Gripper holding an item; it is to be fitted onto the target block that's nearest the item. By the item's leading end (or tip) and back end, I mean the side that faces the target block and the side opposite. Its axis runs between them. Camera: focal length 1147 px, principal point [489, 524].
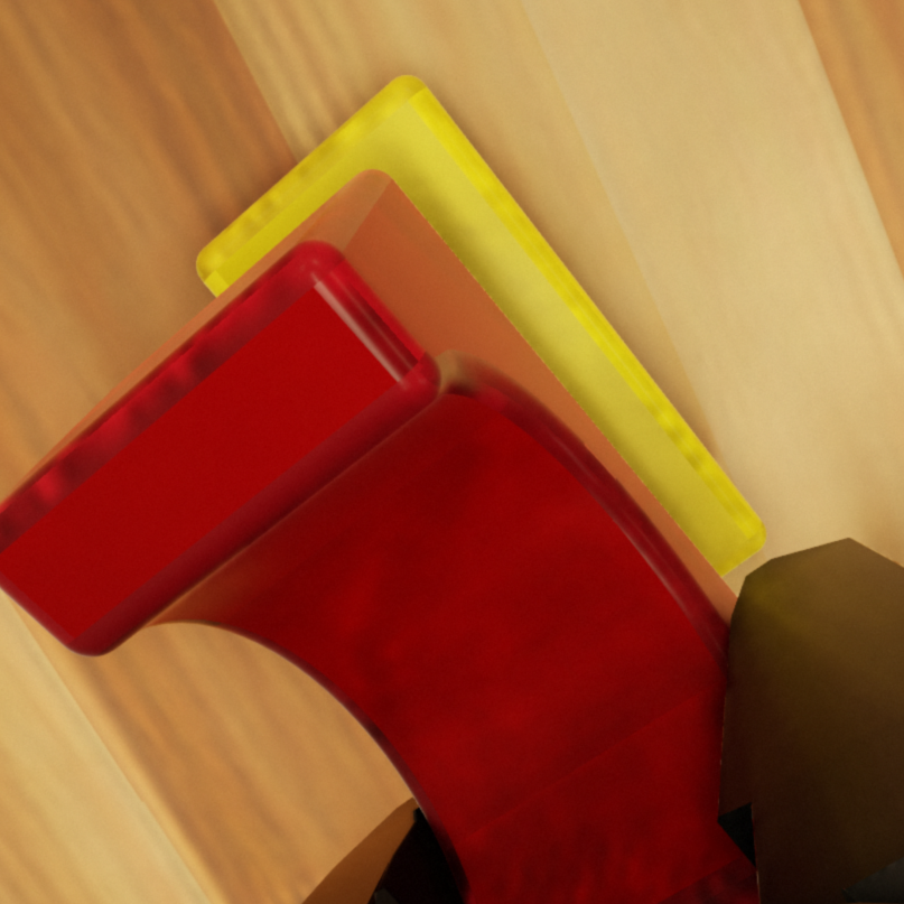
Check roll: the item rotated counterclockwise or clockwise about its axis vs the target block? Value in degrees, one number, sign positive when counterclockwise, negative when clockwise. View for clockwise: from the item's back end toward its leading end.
0.4
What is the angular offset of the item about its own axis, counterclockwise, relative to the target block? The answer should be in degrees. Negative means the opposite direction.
0.4
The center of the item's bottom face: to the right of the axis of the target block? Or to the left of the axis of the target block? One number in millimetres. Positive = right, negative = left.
-0.7
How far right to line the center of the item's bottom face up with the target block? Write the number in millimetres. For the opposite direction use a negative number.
0.7
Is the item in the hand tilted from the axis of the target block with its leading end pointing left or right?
Right
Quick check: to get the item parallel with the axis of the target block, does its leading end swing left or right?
Left
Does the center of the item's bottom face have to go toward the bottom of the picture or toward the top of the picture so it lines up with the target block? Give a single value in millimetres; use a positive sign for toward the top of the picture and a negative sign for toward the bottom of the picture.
8.0
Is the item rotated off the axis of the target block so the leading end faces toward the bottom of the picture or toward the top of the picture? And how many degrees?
7.6 degrees up
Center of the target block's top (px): [490, 409]
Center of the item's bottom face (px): [480, 548]
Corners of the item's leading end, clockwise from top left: [108, 393], [378, 154], [817, 689], [557, 847]
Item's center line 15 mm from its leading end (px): [471, 638]
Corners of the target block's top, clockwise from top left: [183, 263], [406, 67], [775, 544], [560, 699]
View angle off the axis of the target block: 11.8 degrees
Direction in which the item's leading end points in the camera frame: [0.04, -0.42, 0.90]
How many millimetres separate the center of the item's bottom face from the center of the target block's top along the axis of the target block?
Can't tell exactly from nearly end-on: about 12 to 24 mm. A look from the side would settle it.
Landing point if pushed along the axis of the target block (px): [483, 485]
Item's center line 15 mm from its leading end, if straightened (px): [476, 614]
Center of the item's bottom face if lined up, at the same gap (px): [487, 458]
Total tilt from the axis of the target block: 7.7 degrees
